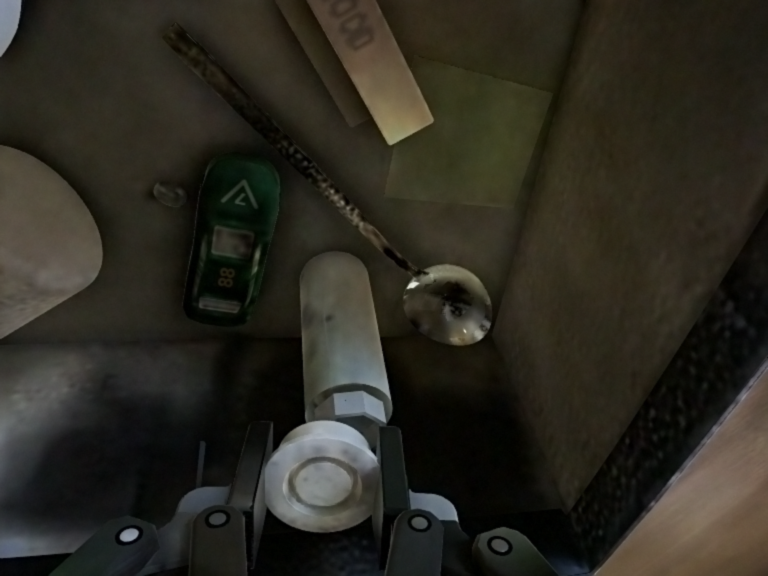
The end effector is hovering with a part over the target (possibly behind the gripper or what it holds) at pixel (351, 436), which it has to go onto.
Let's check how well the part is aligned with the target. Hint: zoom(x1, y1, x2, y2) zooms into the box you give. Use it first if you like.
zoom(220, 326, 470, 576)
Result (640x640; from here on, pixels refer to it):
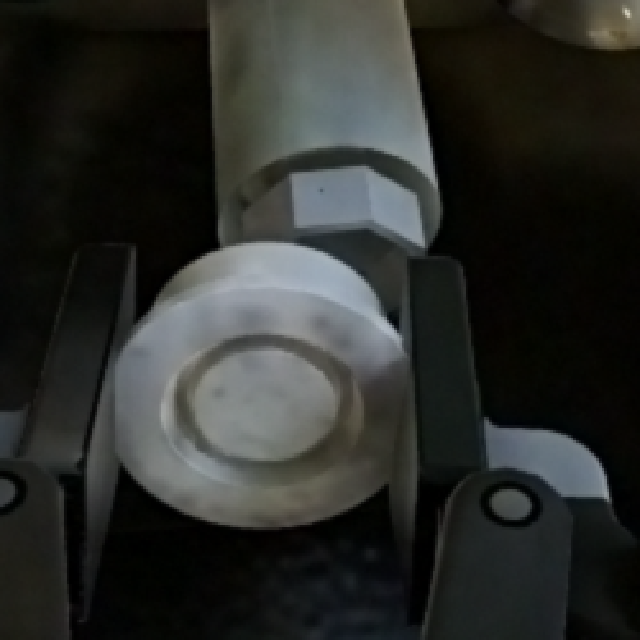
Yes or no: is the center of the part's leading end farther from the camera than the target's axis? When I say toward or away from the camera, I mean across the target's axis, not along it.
yes
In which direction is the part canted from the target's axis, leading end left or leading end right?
right
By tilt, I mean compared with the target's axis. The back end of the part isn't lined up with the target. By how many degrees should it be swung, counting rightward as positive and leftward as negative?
+4.7°
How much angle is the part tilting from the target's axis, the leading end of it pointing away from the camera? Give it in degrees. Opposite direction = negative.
+13.7
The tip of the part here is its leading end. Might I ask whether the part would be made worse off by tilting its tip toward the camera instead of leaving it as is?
No
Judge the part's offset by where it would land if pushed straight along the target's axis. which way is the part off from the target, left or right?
left
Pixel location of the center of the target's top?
(337, 282)
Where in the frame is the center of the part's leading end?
(268, 338)
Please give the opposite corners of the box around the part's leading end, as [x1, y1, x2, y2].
[146, 241, 388, 430]
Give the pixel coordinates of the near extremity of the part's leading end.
(260, 240)
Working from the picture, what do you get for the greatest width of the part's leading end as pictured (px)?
242
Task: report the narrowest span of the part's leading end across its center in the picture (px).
189
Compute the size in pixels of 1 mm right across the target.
8.3
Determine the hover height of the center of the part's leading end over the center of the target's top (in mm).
6.0
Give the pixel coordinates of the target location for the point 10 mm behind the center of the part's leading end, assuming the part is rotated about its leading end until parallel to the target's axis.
(273, 413)
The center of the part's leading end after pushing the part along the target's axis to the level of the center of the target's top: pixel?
(265, 296)
